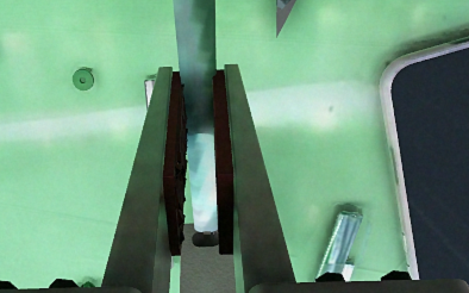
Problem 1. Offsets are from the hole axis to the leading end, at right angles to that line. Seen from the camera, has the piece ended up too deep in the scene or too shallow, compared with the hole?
Too shallow
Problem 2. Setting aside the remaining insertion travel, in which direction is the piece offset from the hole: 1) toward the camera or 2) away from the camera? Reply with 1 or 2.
1
